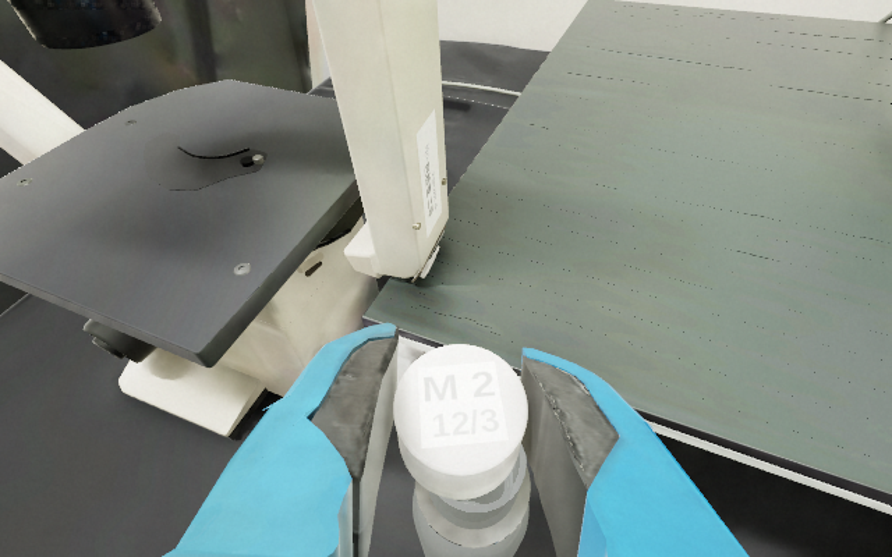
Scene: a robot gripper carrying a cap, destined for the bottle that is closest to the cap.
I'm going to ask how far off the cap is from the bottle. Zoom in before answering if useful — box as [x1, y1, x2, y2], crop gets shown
[370, 320, 600, 550]
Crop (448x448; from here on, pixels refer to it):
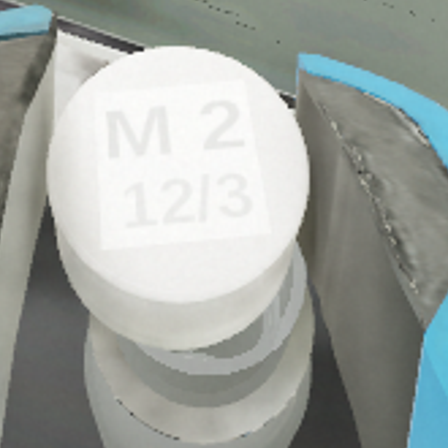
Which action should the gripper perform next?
Tilt the cap's upper end 3.5° to the far side, pivoting on its lower end. Shift the cap 6 mm right and 6 mm to the near side. Then push it straight on.
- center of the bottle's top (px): [204, 263]
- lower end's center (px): [175, 218]
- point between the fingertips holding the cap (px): [177, 89]
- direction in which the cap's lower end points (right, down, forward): [0.01, 0.62, 0.78]
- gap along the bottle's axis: 4 mm
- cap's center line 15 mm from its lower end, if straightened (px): [175, 182]
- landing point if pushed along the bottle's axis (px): [175, 228]
